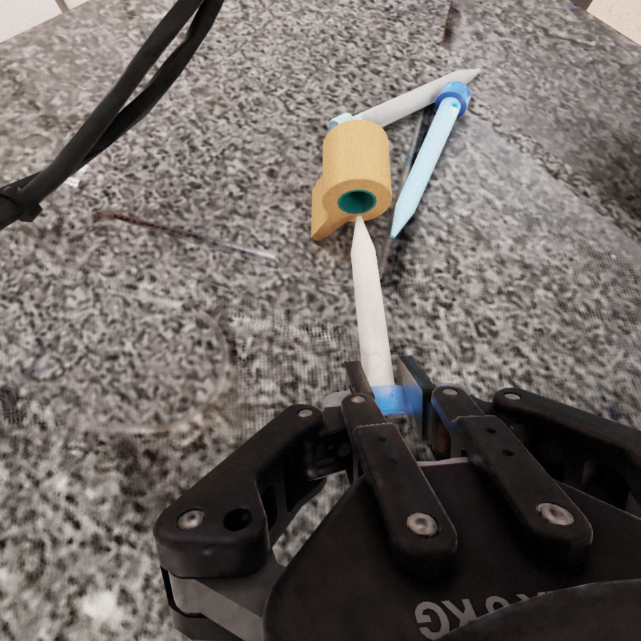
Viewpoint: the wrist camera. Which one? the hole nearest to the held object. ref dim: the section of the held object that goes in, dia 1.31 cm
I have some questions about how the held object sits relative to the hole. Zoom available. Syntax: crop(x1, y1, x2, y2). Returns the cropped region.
crop(310, 170, 450, 310)
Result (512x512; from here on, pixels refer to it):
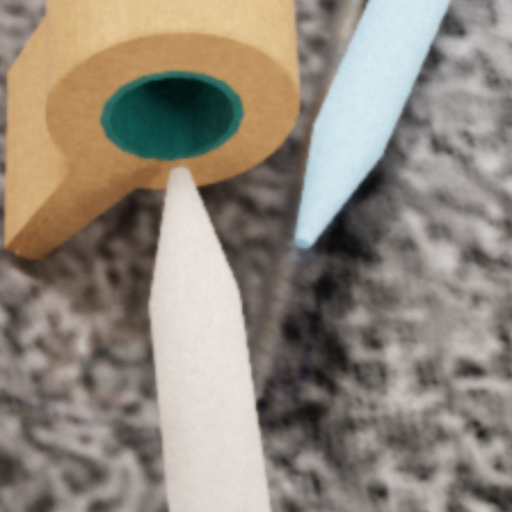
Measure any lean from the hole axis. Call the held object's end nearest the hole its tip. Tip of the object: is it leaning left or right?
Left.
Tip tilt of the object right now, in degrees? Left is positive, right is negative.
+4°
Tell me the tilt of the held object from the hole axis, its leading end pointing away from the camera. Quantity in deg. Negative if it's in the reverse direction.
+1
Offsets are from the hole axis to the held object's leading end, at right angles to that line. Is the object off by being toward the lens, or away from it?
Away from the lens, 8.4 mm.
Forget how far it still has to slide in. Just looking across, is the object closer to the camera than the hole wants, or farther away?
farther away
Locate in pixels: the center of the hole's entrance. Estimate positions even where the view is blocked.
(171, 117)
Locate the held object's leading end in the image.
(179, 172)
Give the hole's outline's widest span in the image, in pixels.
125 px
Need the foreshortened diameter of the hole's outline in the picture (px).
77 px
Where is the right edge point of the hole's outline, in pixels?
(234, 113)
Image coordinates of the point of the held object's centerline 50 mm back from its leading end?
(215, 478)
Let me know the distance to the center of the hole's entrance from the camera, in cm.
20.4 cm
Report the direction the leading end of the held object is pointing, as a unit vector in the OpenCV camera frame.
[-0.06, -0.94, 0.34]
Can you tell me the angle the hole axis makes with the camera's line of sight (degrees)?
54 degrees
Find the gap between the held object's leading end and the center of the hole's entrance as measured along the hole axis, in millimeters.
3.7 mm
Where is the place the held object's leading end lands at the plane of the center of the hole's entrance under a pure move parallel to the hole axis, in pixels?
(178, 152)
